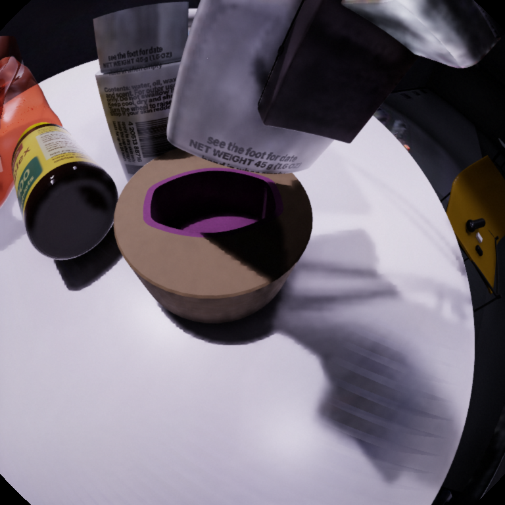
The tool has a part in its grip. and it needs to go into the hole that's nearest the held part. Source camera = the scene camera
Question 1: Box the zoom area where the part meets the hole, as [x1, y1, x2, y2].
[110, 50, 380, 320]
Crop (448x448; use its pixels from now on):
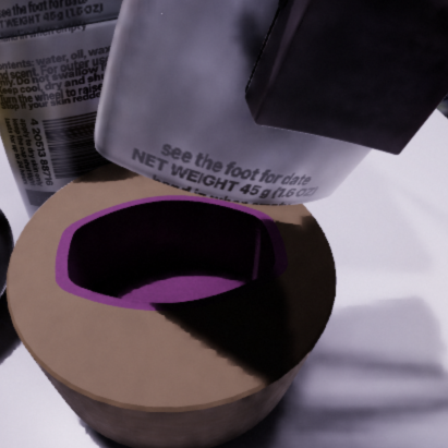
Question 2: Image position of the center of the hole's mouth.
[170, 245]
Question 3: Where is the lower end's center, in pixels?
[223, 142]
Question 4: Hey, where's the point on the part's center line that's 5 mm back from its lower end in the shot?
[233, 122]
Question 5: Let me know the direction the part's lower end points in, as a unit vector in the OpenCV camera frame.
[-0.37, 0.37, 0.85]
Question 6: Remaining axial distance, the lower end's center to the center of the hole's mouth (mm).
26.2 mm
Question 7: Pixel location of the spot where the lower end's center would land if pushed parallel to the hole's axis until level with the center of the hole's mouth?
[212, 239]
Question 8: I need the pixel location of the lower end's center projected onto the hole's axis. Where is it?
[170, 146]
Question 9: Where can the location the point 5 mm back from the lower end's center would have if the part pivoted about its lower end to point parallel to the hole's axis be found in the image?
[226, 119]
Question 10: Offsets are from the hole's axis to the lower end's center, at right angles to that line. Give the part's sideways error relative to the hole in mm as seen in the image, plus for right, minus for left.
+9.4 mm
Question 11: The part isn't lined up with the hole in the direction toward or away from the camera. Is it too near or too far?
Too far
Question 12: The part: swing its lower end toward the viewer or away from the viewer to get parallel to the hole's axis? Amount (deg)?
Toward, 7°
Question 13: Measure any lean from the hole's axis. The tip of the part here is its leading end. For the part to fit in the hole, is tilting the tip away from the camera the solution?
No
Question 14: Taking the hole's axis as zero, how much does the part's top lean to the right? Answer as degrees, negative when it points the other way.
14
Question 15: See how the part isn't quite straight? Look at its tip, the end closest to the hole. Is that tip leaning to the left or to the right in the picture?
Left
